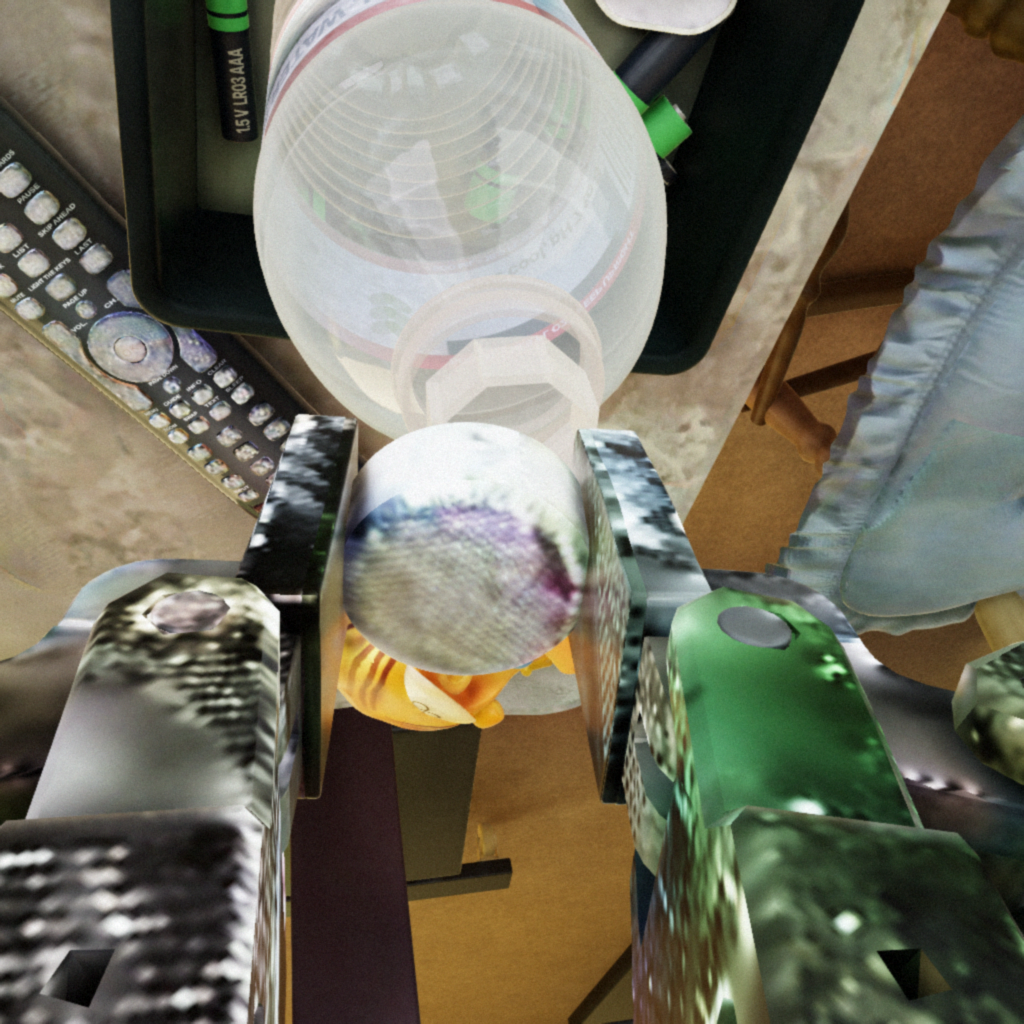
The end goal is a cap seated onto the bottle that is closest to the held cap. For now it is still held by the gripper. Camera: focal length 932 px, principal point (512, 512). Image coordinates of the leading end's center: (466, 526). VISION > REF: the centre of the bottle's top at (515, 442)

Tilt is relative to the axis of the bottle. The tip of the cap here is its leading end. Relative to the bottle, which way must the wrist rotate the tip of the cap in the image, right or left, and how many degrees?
Left, 6 degrees
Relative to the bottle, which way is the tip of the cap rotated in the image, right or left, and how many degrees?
Right, 6 degrees
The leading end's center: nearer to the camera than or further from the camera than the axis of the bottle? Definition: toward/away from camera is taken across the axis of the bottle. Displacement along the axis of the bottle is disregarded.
nearer
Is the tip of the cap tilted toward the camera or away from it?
away
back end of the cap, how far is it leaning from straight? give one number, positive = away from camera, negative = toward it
-10°
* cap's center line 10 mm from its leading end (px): (466, 586)
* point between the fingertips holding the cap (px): (465, 510)
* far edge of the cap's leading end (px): (485, 616)
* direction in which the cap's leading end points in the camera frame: [-0.04, -0.59, 0.81]
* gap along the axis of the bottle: 13.7 mm
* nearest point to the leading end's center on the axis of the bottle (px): (535, 522)
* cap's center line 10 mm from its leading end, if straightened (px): (478, 596)
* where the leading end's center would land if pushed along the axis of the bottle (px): (452, 445)
